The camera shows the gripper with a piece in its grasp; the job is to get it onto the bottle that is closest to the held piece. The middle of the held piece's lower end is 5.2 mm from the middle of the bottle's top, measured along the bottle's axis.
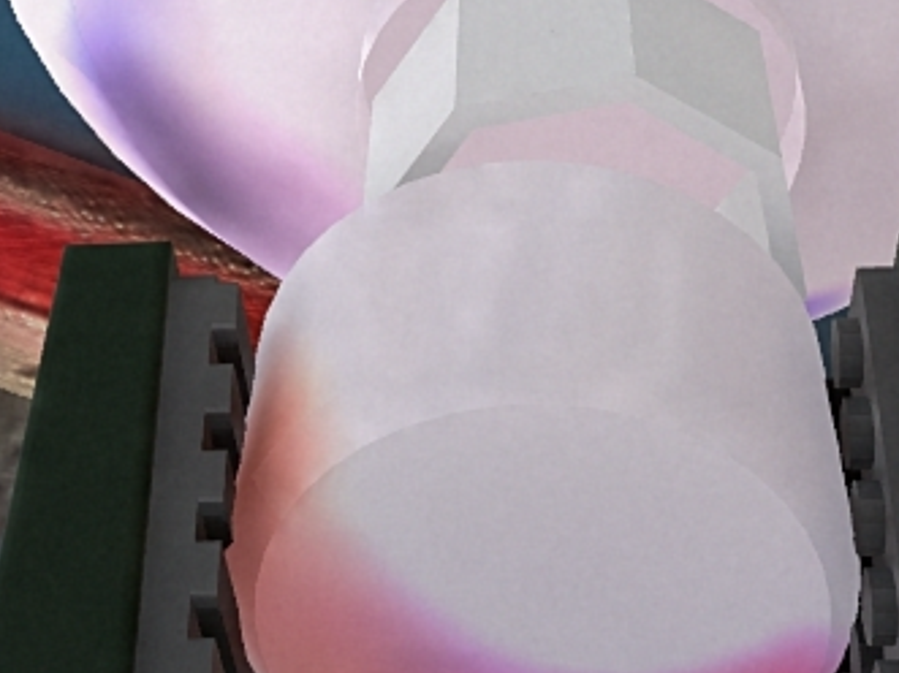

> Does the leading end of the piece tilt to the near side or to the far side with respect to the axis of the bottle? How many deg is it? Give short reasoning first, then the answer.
Leading end at (541, 391)
10 mm back along its center line: (544, 529)
If it were straight, that would be at (543, 535)
The difference has a component of 5.4 px to the near side
At about 16.66 px/mm, that's 5.4 / 16.66 = 0.3 mm
Its rear end leans asin(0.3 / 10) = 2° that way, so its leading end points to the far side
Final answer: 2° to the far side
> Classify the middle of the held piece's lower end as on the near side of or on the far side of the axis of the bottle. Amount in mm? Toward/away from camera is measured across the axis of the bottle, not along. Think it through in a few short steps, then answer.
Leading end at (541, 391), bottle at (587, 265)
Gap along the axis ≈ 5.2 mm
Pushed straight on, it lands at (540, 325)
Its miss has a component of 58.4 px to the far side
Scale that way ≈ 15.96 px/mm
Offset = 58.4 / 15.96 = 3.7 mm
Final answer: 3.7 mm to the far side
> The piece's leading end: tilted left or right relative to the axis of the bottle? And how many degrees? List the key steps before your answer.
Leading end at (541, 391)
10 mm back along its center line: (544, 529)
If it were straight, that would be at (543, 535)
The difference has a component of 1.4 px right
At about 22.31 px/mm, that's 1.4 / 22.31 = 0.1 mm
Its rear end leans asin(0.1 / 10) = 1° that way, so its leading end points left
Final answer: 1° left
